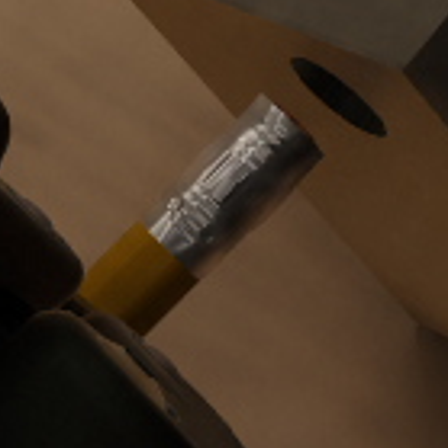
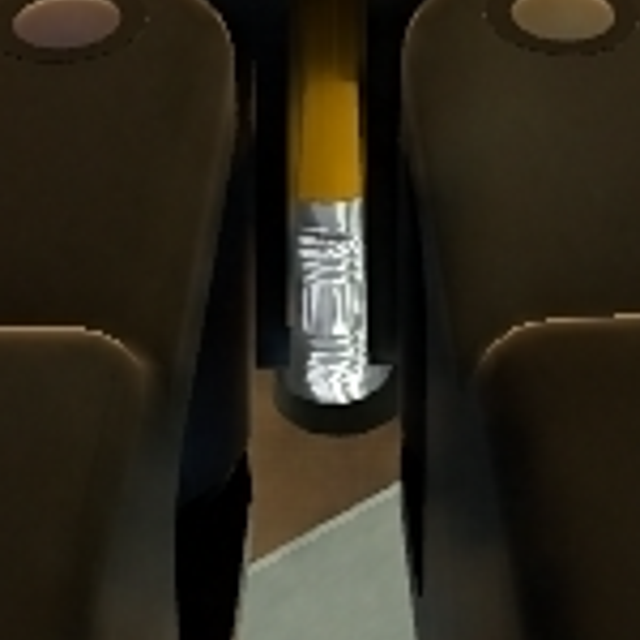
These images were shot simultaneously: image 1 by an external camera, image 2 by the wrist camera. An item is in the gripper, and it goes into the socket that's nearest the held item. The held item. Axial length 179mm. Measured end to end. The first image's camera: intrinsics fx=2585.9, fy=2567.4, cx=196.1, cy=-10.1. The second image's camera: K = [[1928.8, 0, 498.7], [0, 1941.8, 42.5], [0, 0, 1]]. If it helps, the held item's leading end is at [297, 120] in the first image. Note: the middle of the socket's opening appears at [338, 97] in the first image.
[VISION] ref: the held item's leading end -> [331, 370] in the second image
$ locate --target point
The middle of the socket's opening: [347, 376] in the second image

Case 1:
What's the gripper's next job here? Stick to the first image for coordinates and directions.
Tilt the item's tail end 5.1° to the right and 11.6° nearer to the camera, pivoting on its leading end. Move the item 1.4 mm to the right and 3.5 mm further from the camera. Then push it straight in.
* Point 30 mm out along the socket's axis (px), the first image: [119, 360]
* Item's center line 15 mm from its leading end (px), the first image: [174, 244]
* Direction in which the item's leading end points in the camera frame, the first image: [0.70, -0.71, 0.03]
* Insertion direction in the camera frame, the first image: [0.63, -0.74, 0.24]
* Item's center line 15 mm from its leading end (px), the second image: [328, 177]
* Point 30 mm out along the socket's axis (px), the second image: [257, 31]
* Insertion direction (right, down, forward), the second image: [0.13, 0.78, 0.61]
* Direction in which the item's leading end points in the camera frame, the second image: [-0.03, 0.87, 0.49]
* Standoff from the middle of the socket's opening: 4.8 mm
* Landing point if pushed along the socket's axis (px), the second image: [344, 418]
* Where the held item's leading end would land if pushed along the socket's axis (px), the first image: [331, 79]
